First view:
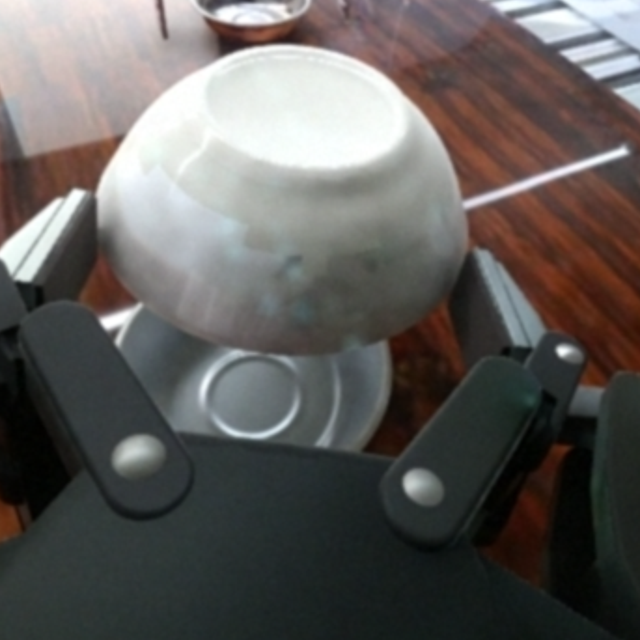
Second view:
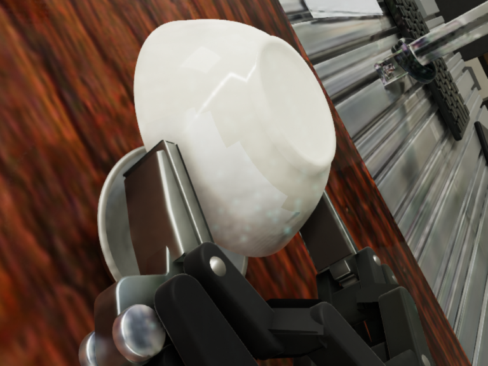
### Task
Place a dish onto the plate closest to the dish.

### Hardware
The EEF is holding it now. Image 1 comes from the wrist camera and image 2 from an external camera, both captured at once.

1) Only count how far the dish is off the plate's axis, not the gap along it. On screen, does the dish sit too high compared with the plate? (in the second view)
Yes
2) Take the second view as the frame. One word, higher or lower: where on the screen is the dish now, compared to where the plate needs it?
higher
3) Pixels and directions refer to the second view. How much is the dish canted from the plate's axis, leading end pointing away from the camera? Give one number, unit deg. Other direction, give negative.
-5.3
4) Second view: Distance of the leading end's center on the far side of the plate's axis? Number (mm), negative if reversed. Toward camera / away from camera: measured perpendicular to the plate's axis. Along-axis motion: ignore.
19.8
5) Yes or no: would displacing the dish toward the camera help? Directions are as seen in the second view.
Yes
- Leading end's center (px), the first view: [289, 201]
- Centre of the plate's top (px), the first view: [252, 356]
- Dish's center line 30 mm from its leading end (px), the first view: [304, 108]
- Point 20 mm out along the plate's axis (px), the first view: [250, 312]
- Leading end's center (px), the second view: [233, 135]
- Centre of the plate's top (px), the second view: [184, 228]
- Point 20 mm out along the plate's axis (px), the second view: [217, 215]
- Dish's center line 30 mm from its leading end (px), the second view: [294, 103]
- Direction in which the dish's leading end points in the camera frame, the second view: [-0.76, 0.33, 0.55]
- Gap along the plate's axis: 28.9 mm
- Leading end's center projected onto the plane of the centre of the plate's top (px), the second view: [188, 160]
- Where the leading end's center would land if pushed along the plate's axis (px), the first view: [288, 270]
